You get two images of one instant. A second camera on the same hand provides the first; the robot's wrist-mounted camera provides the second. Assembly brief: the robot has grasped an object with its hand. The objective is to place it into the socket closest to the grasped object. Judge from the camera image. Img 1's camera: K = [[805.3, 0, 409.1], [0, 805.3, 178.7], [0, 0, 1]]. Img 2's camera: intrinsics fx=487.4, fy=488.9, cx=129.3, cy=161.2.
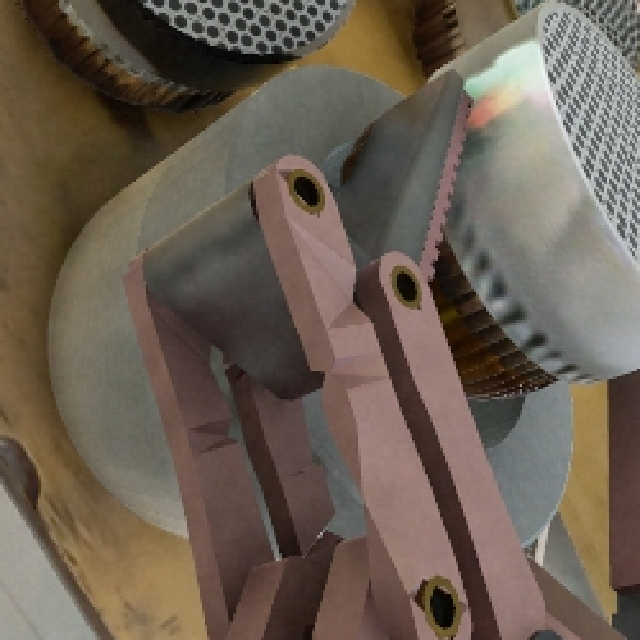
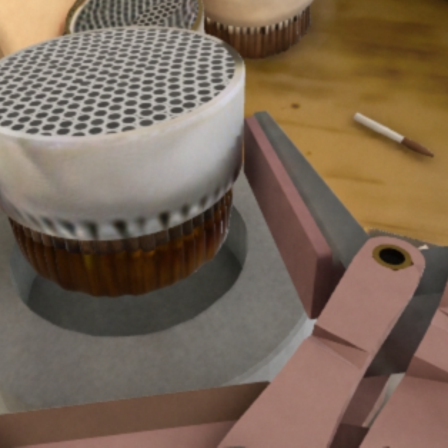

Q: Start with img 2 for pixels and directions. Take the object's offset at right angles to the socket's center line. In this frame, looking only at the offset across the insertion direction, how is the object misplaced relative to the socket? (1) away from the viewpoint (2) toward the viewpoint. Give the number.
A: 1
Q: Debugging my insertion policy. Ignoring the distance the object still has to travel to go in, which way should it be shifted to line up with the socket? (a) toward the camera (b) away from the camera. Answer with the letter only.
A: a
